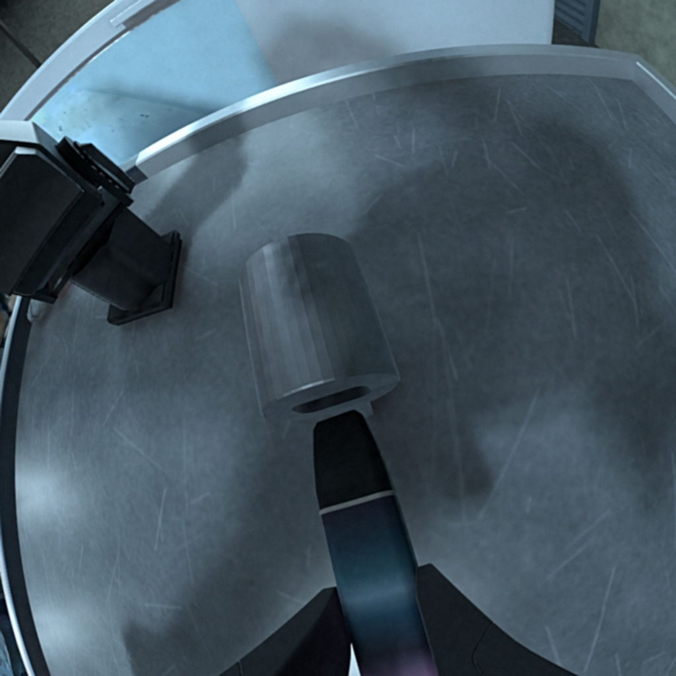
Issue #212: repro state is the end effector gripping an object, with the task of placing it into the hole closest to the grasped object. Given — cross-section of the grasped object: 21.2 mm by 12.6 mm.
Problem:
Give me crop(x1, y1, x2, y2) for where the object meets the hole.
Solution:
crop(180, 280, 550, 650)
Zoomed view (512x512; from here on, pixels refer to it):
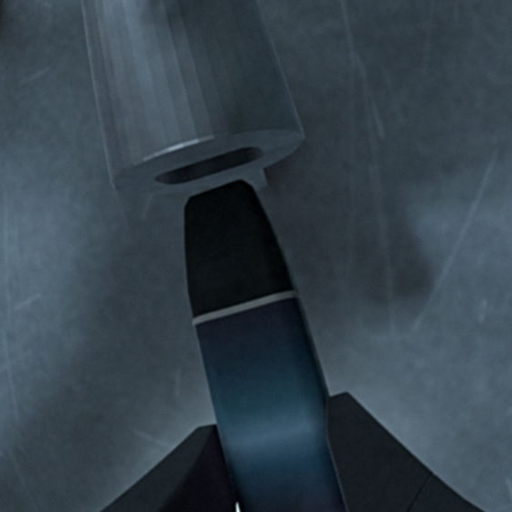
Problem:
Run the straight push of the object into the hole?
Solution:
Not yet. Tilt the object's back end 14.3° away from the viewer, pivoting on its leading end. Move the object 4 mm away from the viewer. Then push it straight in.
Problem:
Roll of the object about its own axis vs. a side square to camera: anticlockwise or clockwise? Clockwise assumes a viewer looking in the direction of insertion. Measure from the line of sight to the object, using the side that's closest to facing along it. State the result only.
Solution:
anticlockwise
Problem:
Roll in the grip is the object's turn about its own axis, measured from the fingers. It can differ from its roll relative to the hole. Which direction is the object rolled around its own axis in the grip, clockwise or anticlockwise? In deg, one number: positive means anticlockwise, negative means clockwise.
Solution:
1.1
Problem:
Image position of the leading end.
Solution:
(217, 191)
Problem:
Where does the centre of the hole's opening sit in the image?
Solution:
(210, 167)
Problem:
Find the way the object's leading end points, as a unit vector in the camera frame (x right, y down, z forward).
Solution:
[-0.22, -0.77, 0.60]
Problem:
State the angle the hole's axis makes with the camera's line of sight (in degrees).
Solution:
77.1
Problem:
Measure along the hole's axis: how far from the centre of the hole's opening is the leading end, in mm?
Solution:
7 mm
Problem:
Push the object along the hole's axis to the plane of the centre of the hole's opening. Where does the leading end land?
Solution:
(209, 163)
